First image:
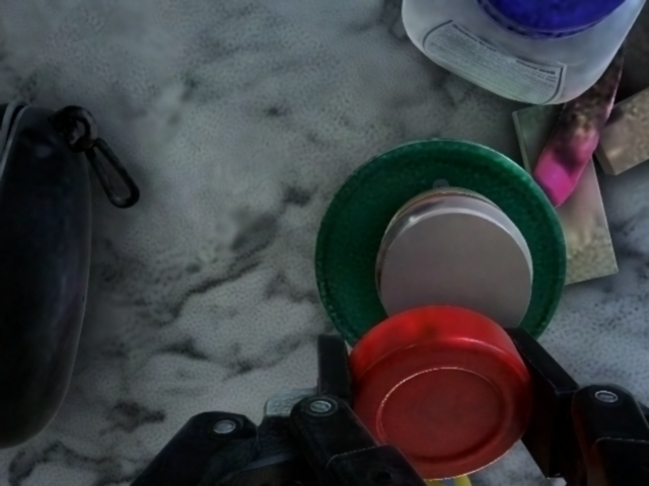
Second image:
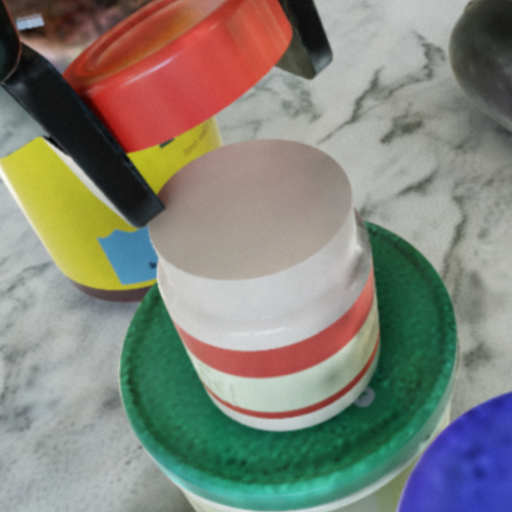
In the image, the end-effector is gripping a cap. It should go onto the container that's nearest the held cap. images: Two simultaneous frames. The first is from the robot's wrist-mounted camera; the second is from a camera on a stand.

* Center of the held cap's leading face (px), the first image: (430, 377)
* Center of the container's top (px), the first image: (454, 286)
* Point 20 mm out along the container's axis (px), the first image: (458, 305)
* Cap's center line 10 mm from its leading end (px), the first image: (438, 406)
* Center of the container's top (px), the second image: (250, 201)
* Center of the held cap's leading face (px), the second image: (196, 82)
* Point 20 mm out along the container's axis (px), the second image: (227, 116)
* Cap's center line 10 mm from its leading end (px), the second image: (165, 38)
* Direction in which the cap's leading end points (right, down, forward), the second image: [0.42, 0.70, 0.57]
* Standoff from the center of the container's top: 15.7 mm
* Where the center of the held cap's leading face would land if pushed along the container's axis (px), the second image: (215, 145)
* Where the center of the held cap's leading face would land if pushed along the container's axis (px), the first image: (429, 356)
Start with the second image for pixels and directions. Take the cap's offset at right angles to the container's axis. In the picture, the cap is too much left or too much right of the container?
Too much left
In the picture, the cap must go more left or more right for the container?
More right
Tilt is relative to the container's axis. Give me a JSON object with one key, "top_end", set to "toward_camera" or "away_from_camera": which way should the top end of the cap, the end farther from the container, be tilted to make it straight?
{"top_end": "toward_camera"}
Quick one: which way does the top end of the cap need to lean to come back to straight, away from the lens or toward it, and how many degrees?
Toward the lens, 13.2°
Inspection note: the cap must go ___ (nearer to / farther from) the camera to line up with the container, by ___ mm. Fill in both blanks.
Nearer to, 20.4 mm
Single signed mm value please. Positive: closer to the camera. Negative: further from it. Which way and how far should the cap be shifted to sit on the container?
20.4
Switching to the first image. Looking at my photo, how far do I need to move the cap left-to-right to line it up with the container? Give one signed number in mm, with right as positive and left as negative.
+8.5 mm
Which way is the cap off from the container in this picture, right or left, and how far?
Left, 8.5 mm
